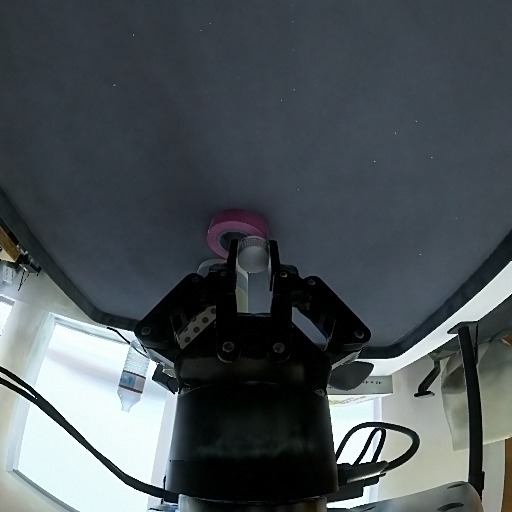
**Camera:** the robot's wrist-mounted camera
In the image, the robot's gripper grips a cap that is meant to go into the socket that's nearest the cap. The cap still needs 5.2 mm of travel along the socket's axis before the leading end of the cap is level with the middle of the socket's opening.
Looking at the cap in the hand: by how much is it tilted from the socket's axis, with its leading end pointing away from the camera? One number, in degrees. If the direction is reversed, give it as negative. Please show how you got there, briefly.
Leading end at [253, 249]
10 mm back along its center line: [253, 256]
If it were straight, that would be at [252, 259]
The difference has a component of 2.6 px toward the camera
At about 0.75 px/mm, that's 2.6 / 0.75 = 3.5 mm
Its rear end leans asin(3.5 / 10) = 20° that way, so its leading end points away from the camera
Answer: 20

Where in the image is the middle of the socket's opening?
[236, 243]

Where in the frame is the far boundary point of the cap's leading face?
[251, 263]

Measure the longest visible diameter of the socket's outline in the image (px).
34 px

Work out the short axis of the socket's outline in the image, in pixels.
22 px

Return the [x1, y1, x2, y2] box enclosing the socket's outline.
[219, 231, 253, 254]

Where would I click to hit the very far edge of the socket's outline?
[234, 253]

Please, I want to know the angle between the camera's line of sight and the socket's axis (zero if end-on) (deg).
51 deg

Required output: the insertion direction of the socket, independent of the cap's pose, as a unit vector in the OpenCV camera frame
[0.11, -0.79, 0.61]

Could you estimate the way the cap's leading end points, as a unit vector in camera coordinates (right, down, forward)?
[-0.01, -0.54, 0.84]

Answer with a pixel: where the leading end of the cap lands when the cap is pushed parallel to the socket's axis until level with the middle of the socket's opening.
[254, 244]
